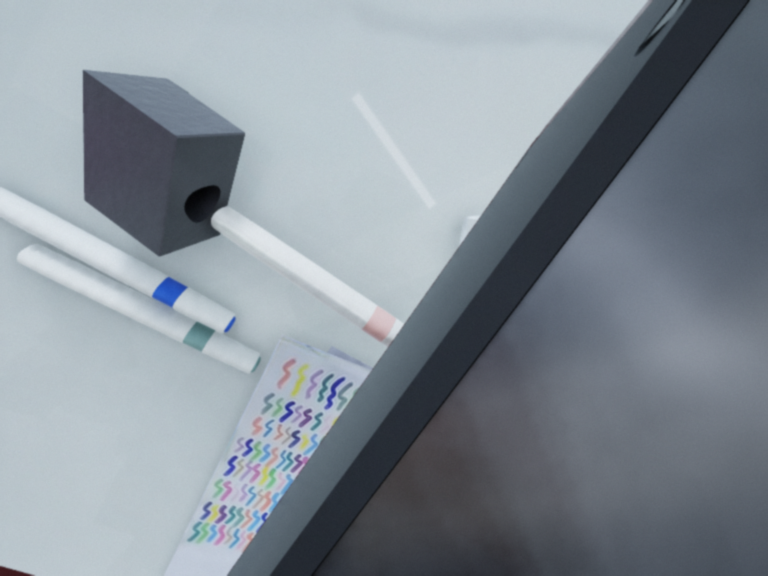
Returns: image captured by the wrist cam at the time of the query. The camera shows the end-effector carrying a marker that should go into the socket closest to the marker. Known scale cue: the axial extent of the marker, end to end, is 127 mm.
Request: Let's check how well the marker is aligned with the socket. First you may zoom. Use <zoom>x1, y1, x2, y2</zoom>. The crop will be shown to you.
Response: <zoom>140, 170, 310, 340</zoom>
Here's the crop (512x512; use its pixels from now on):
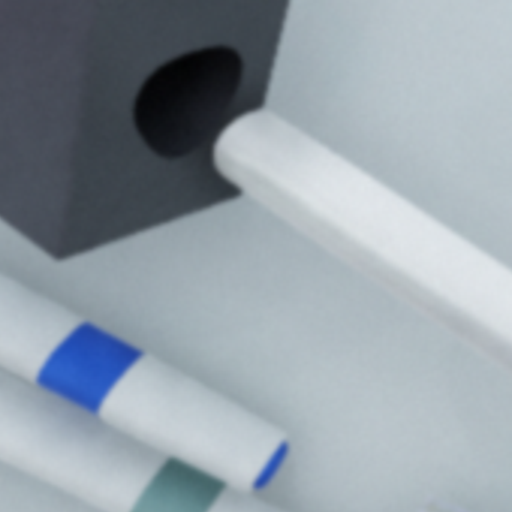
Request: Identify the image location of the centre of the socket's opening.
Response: [189, 101]
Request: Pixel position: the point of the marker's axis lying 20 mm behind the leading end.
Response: [345, 213]
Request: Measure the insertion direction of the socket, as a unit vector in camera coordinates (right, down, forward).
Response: [-0.81, -0.58, 0.09]
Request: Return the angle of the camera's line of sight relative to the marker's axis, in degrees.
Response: 67
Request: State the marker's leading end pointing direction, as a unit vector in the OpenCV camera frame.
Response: [-0.82, -0.56, -0.07]
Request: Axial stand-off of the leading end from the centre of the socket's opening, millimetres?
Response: 1 mm
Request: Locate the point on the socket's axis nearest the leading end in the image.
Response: [195, 106]
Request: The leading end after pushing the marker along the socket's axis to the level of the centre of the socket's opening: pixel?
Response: [230, 134]
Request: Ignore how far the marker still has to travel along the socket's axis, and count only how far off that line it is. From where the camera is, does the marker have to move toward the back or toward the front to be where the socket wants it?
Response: front
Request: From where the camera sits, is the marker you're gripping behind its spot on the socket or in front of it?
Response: Behind
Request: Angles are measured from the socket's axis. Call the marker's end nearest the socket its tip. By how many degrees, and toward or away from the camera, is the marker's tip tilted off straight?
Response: 9 degrees, toward the camera.
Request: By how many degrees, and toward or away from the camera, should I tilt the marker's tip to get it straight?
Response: 9 degrees, away from the camera.
